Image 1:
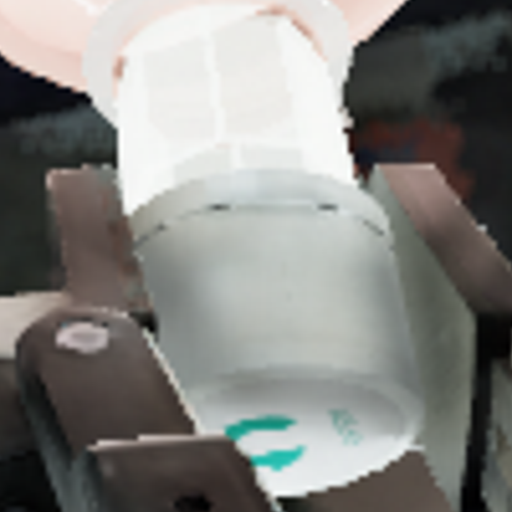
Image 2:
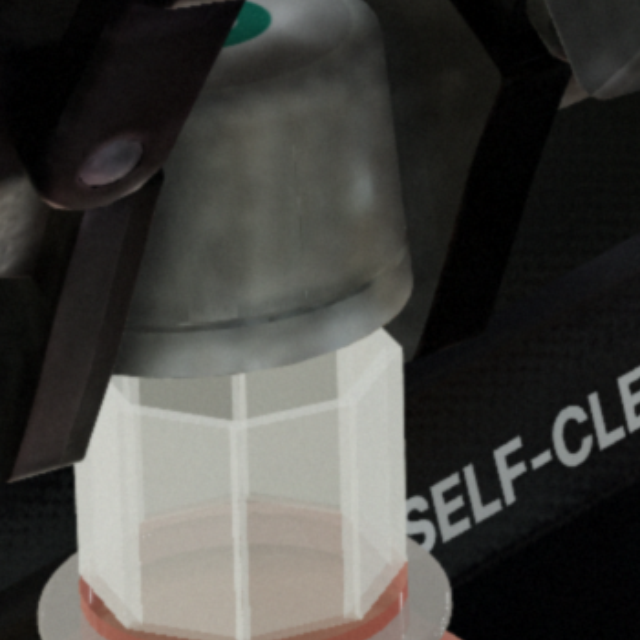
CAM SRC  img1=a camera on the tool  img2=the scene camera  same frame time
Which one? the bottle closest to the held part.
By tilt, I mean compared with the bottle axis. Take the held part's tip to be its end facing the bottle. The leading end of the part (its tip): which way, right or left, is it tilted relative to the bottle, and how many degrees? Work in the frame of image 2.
Right, 3°
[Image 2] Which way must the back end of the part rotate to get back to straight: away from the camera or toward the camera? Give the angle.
Toward the camera, 3°
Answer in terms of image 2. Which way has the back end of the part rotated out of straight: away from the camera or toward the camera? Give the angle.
Away from the camera, 3°
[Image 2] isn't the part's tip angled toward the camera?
yes
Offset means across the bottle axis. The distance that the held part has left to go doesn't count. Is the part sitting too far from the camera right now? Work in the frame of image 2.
Yes
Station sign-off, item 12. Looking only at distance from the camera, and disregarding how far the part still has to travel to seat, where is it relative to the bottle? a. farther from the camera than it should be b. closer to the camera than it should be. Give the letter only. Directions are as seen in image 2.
a
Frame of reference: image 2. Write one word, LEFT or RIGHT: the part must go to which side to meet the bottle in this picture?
RIGHT
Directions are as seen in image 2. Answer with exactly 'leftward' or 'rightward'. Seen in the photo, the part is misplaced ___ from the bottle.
leftward
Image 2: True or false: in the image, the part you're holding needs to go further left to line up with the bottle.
False
